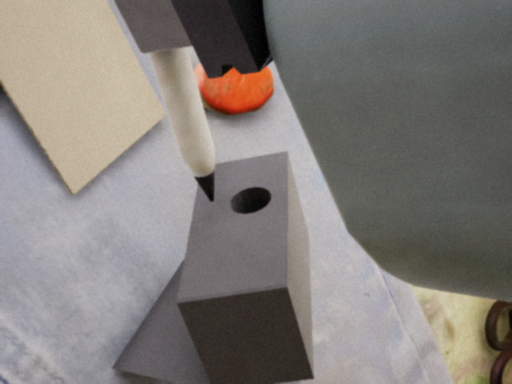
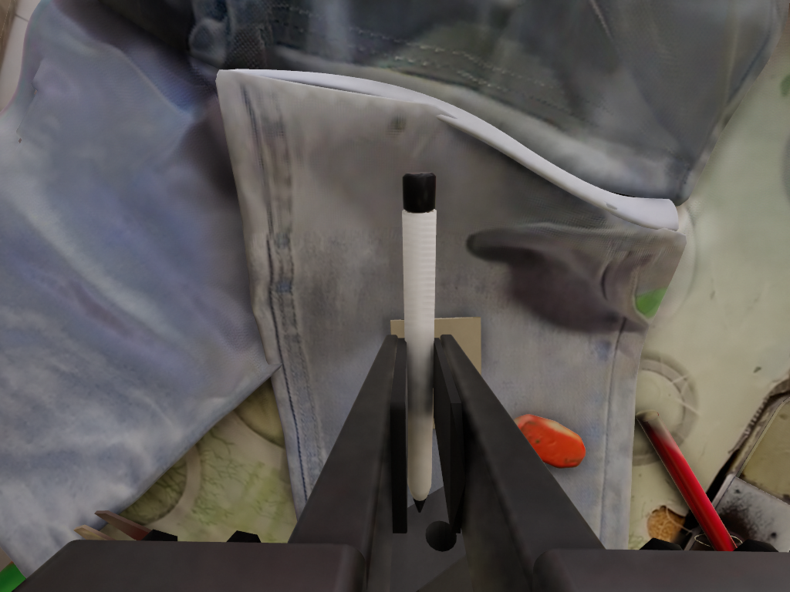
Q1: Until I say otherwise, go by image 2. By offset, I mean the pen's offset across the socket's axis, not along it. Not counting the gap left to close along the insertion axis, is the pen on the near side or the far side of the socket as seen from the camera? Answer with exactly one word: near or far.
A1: far
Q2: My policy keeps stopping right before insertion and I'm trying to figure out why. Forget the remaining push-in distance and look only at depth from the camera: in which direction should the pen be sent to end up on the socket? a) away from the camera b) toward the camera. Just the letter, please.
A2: b
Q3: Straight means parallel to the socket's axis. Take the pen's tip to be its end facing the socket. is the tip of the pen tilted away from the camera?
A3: yes
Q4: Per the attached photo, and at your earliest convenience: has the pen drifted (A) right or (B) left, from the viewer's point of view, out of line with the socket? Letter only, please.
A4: B
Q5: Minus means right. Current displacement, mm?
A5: 8.9 mm
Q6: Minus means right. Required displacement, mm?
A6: -8.9 mm
